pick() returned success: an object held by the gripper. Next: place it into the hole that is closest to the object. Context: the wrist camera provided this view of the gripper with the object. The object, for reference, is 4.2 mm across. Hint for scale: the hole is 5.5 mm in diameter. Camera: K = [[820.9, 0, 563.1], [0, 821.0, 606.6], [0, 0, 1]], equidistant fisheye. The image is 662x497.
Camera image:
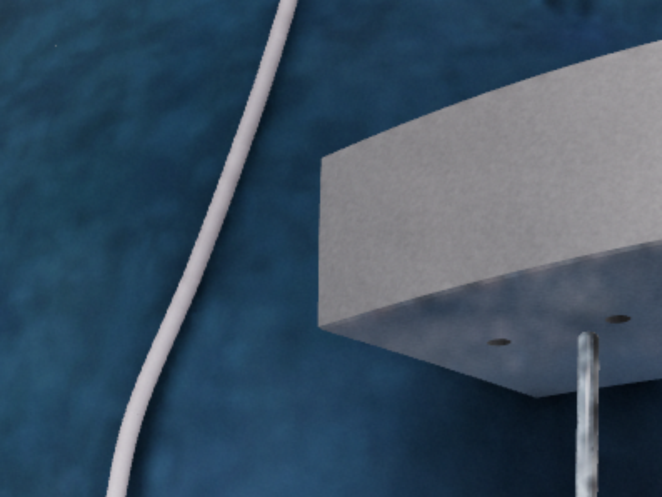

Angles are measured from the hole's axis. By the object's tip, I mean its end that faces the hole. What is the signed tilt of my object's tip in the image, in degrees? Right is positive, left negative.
4°

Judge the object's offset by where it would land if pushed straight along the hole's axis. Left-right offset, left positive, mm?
6.2 mm

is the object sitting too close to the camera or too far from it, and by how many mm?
too close to the camera, 3.5 mm

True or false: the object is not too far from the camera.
True

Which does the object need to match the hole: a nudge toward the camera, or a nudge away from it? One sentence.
It needs a nudge away from the camera.

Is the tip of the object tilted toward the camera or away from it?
away
